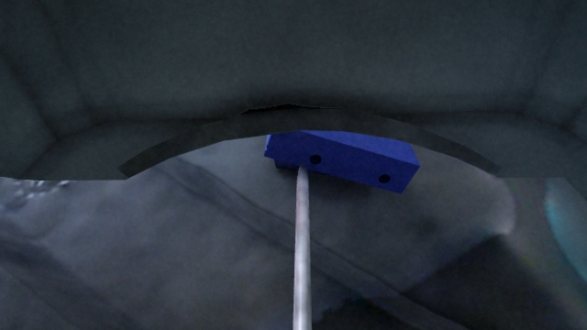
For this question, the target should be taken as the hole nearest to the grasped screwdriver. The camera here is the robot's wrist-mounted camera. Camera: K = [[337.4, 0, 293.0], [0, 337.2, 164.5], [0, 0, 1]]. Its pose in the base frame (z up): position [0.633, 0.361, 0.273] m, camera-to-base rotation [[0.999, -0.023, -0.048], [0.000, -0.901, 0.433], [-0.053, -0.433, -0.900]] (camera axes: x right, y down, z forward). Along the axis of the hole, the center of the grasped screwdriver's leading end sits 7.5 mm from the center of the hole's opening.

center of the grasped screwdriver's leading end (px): (302, 163)
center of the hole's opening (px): (315, 159)
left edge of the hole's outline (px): (309, 159)
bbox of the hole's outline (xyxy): [309, 154, 321, 164]
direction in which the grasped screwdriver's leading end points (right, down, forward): [0.02, -0.54, 0.84]
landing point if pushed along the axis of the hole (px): (302, 156)
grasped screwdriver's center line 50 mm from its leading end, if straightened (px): (302, 233)
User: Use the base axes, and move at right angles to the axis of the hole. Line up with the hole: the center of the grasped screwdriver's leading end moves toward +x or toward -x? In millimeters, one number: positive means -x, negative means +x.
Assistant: -7.1
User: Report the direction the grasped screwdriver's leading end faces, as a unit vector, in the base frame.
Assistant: [-0.01, 0.85, -0.53]
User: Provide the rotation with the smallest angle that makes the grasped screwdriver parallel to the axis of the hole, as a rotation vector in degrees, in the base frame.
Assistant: [4, 0, 0]
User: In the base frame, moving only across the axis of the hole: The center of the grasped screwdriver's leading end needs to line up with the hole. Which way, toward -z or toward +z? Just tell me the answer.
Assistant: -z
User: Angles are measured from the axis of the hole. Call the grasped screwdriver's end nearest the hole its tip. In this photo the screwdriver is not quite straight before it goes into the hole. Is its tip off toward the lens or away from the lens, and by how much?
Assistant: Away from the lens, 4°
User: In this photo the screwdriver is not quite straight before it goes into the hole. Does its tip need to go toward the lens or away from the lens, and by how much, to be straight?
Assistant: Toward the lens, 4°
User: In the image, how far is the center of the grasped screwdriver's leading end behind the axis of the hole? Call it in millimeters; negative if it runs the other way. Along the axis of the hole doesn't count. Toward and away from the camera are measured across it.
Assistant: -2.6
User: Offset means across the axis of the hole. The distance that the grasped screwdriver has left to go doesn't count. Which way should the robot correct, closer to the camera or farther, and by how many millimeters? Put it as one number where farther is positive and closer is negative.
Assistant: +2.6 mm
